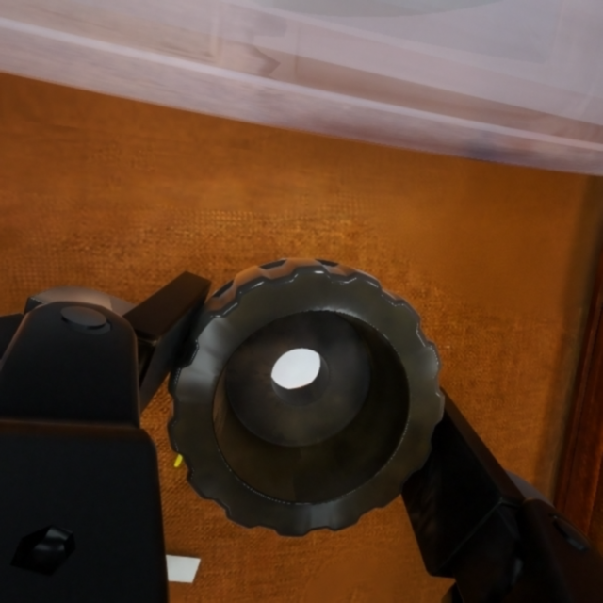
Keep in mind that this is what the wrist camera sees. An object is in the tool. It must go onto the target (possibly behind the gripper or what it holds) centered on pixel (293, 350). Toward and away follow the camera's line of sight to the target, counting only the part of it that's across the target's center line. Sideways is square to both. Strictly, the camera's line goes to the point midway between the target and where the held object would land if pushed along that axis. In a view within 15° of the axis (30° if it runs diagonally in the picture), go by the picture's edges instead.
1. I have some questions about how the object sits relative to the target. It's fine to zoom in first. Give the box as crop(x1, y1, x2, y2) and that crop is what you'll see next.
crop(110, 220, 430, 540)
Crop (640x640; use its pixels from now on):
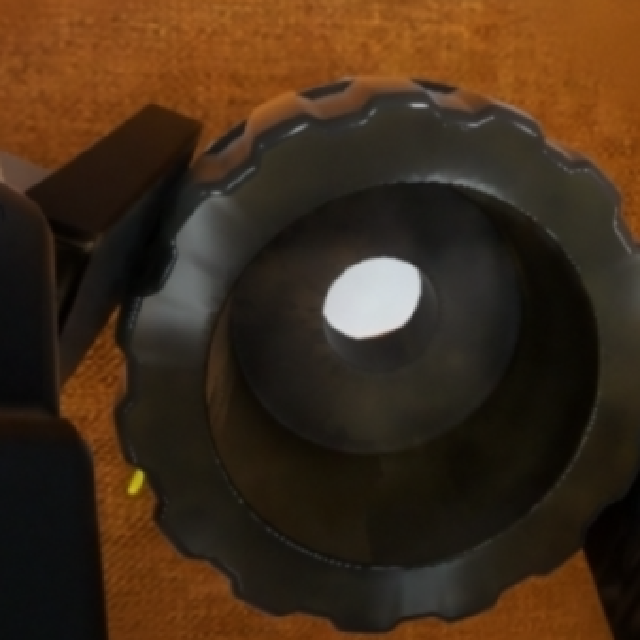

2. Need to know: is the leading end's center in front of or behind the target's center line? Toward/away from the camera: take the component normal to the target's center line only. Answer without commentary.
Behind

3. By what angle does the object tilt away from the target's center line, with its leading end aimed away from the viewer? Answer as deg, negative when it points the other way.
+1

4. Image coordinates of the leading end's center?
(368, 286)

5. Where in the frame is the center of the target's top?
(367, 261)

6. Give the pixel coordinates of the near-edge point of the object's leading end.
(277, 96)

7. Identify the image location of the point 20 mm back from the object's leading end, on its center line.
(392, 338)

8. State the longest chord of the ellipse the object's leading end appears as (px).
420

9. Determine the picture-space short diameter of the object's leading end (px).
397

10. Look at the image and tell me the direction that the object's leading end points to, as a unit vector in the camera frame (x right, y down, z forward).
[-0.16, -0.12, 0.98]

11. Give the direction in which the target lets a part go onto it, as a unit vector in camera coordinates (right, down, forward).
[-0.17, -0.14, 0.98]

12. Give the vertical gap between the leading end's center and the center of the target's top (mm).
3.3

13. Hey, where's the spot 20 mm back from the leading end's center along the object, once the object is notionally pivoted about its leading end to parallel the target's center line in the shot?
(393, 341)

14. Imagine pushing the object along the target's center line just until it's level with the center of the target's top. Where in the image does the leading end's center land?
(365, 280)

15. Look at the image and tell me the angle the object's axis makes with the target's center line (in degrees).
1
